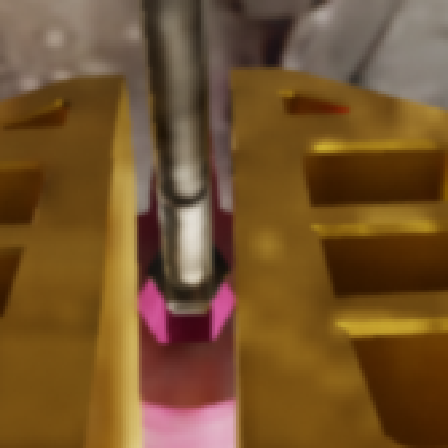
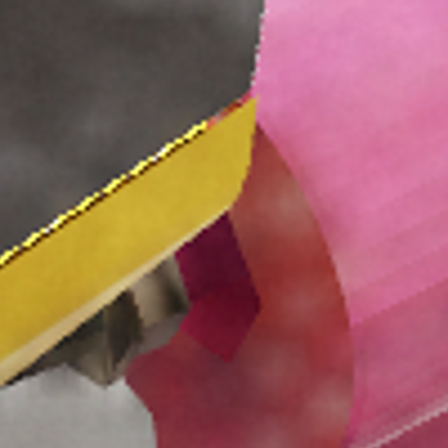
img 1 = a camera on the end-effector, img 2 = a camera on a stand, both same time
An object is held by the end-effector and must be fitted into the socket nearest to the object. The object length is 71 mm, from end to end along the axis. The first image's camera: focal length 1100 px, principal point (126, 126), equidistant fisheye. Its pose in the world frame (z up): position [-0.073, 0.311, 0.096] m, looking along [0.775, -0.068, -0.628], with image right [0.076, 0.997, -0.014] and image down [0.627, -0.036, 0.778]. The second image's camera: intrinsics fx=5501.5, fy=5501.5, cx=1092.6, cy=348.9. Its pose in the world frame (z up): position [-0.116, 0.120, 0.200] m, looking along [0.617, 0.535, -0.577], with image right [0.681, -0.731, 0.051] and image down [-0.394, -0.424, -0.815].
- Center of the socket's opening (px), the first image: (185, 301)
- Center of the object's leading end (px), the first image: (189, 287)
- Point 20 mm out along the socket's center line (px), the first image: (179, 196)
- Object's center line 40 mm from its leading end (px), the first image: (175, 61)
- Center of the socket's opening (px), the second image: (192, 260)
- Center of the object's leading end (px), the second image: (148, 279)
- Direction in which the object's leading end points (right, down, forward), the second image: [0.67, -0.32, 0.66]
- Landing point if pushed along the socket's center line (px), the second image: (186, 261)
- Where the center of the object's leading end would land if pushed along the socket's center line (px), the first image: (190, 299)
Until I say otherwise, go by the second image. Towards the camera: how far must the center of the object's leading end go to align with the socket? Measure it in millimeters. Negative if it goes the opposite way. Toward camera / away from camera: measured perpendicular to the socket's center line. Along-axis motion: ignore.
0.5
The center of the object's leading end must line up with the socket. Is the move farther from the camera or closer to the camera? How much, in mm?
Closer, 0.5 mm
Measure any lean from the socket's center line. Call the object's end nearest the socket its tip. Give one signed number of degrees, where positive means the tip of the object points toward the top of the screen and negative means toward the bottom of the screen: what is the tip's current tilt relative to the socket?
-4
